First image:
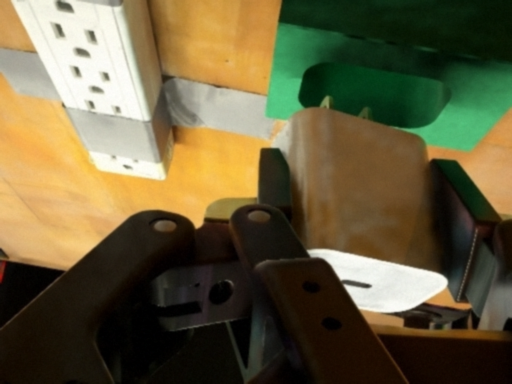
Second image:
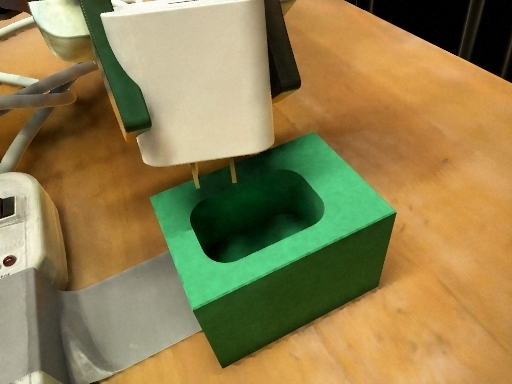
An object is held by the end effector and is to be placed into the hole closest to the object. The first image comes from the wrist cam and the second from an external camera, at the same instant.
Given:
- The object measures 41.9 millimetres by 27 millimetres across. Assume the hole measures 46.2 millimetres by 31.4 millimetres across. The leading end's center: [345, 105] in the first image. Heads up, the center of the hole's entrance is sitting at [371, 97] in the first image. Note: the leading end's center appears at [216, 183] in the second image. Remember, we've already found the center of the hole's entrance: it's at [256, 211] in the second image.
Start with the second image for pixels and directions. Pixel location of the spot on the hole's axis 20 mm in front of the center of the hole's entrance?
[249, 171]
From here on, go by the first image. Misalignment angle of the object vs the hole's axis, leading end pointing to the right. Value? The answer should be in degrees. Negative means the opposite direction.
-8
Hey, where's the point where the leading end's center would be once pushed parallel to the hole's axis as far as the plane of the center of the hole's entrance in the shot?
[348, 75]
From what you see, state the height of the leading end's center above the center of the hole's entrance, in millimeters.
10.6 mm
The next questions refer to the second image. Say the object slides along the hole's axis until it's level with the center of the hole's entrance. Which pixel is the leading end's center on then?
[221, 203]
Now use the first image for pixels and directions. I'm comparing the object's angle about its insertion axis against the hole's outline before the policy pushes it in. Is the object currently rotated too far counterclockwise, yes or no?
No.
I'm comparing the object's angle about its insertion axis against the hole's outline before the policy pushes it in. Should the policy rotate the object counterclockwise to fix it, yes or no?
Yes.
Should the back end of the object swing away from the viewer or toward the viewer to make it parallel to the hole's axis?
away
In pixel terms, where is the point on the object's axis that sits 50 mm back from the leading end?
[354, 255]
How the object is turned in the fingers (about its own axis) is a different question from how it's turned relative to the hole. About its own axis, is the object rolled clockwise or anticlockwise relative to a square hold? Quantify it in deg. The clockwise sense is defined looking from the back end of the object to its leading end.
clockwise, 18°
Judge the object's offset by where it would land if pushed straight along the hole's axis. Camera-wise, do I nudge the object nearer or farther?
farther
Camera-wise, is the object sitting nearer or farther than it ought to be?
nearer
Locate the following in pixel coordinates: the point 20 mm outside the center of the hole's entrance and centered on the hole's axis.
[365, 153]
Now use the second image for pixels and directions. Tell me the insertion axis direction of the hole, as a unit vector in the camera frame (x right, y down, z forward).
[0.11, 0.68, 0.72]
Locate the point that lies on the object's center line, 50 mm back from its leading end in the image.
[189, 32]
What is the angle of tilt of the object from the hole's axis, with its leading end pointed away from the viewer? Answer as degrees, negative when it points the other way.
-13
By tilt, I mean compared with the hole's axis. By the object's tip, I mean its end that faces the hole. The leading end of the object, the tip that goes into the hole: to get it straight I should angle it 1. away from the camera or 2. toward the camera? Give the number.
1
